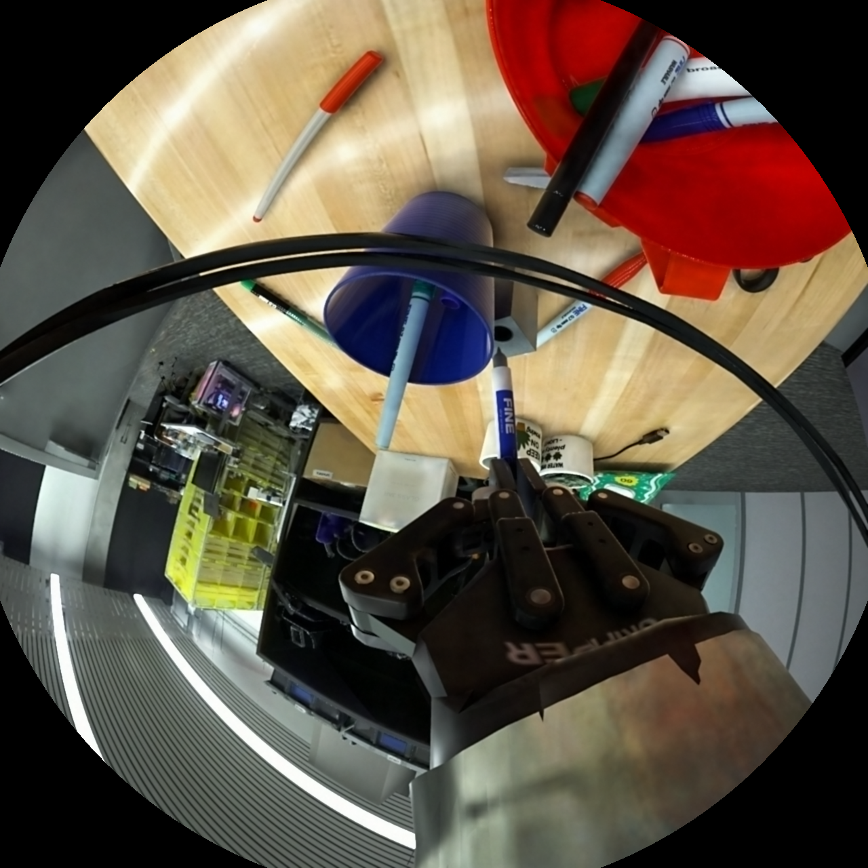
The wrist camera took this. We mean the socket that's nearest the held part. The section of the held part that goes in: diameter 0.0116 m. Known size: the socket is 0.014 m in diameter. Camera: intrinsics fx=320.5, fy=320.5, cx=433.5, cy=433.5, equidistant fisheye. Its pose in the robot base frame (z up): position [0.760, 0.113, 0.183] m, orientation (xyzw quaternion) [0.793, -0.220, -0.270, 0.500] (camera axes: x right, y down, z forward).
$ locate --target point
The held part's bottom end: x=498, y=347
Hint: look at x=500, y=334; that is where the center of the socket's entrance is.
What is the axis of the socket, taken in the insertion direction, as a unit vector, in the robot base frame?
[0.00, 0.00, -1.00]

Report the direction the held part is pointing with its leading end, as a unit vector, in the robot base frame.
[-0.07, 0.27, -0.96]

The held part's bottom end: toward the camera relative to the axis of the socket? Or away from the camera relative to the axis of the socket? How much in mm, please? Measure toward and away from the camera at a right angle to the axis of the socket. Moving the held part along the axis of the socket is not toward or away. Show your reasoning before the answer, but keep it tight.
Leading end at x=498, y=347, socket at x=500, y=334
Gap along the axis ≈ 11.2 mm
Pushed straight in, it lands at x=500, y=332
Its miss has a component of 1.1 px toward the camera
Scale that way ≈ 1.05 px/mm
Offset = 1.1 / 1.05 = 1.0 mm
Answer: toward, 1.0 mm

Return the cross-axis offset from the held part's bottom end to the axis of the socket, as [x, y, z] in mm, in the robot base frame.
[-0.4, -1.0, 0.0]

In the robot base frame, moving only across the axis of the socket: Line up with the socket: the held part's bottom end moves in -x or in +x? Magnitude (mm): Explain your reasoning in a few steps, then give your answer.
Move right ≈ 0.3 mm, along [0.83, -0.56, 0.00]
Move away from the camera ≈ 1.1 mm, along [-0.56, -0.83, 0.00]
x: 0.3 × 0.83 + 1.1 × -0.56 = -0.4 mm
Answer: -x, 0.4 mm

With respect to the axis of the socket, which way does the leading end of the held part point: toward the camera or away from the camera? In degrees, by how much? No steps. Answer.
toward, 11°
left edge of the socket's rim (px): x=489, y=332
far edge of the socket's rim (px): x=499, y=341
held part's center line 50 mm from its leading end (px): x=505, y=430
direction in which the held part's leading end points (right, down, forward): [-0.02, -0.98, 0.20]
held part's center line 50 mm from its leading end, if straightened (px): x=487, y=423
